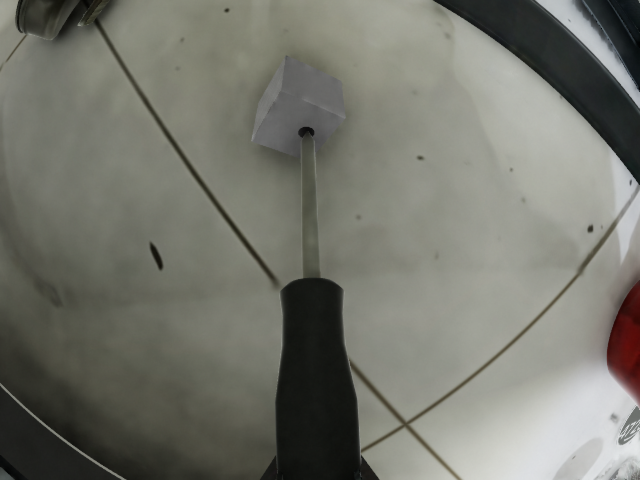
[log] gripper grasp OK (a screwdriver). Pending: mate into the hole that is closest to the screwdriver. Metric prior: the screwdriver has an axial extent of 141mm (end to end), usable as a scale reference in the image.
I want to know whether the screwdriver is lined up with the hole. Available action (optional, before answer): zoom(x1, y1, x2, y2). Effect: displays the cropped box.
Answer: zoom(260, 100, 360, 200)
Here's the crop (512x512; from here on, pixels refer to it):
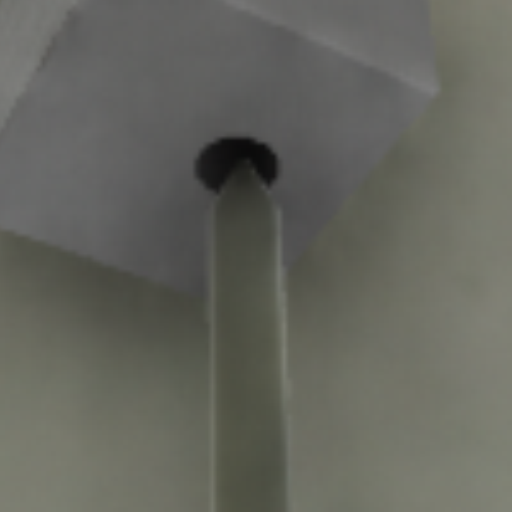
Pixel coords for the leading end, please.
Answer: (243, 165)
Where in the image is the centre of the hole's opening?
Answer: (237, 167)
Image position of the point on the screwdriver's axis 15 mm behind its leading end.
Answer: (246, 307)
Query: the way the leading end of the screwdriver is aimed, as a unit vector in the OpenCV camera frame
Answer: [-0.04, -0.86, 0.51]
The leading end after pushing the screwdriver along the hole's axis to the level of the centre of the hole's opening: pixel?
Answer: (243, 149)
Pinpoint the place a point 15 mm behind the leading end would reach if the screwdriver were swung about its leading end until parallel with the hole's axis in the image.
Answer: (241, 313)
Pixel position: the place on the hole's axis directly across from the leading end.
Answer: (237, 183)
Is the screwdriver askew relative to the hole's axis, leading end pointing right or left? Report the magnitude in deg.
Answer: 1 deg left
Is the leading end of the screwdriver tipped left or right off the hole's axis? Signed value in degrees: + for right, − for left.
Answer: -1
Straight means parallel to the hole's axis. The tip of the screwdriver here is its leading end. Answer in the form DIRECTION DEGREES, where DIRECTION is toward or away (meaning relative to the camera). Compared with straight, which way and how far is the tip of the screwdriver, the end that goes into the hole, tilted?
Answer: away 2
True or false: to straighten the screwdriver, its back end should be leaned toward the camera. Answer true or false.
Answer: false
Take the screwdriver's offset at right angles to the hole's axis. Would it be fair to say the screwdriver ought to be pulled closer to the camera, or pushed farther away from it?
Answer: pushed
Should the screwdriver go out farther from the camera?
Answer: Yes
